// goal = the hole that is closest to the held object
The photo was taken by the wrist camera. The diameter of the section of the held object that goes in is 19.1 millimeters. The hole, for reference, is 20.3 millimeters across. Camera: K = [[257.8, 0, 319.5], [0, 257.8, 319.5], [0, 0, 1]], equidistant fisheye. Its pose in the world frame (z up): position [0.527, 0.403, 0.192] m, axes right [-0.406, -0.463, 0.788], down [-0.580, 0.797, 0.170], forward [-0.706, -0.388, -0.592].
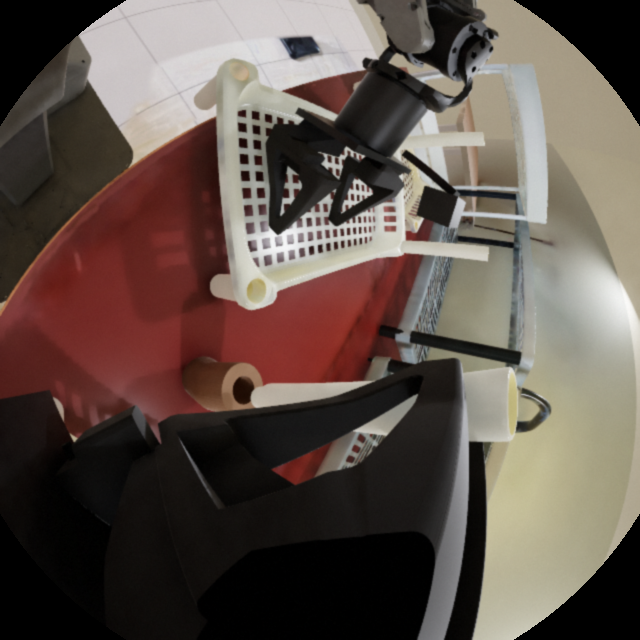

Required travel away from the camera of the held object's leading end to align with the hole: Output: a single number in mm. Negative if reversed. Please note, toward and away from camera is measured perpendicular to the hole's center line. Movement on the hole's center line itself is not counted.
0.4

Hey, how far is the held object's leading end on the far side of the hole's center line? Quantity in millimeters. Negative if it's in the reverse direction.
-0.4

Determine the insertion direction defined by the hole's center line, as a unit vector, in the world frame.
[-0.10, 0.27, -0.96]

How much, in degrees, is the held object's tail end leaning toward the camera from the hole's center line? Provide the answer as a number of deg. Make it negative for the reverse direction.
19

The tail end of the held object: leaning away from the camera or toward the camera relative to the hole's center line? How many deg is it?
Toward, 19°

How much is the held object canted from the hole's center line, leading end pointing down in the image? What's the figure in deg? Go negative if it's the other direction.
0

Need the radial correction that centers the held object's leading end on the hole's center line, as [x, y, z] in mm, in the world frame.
[0.7, -3.5, -1.1]

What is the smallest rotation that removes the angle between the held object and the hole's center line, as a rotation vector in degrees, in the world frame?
[6, -17, -5]
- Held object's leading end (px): (260, 397)
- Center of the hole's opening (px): (243, 390)
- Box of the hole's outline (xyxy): [232, 375, 254, 404]
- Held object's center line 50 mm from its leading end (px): (305, 402)
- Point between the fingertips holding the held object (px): (451, 392)
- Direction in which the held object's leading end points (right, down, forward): [-0.63, 0.20, 0.75]
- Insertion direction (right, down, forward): [-0.84, 0.11, 0.53]
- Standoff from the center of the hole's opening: 18.3 mm
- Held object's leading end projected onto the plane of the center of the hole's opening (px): (242, 395)
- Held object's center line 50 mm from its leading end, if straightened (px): (326, 404)
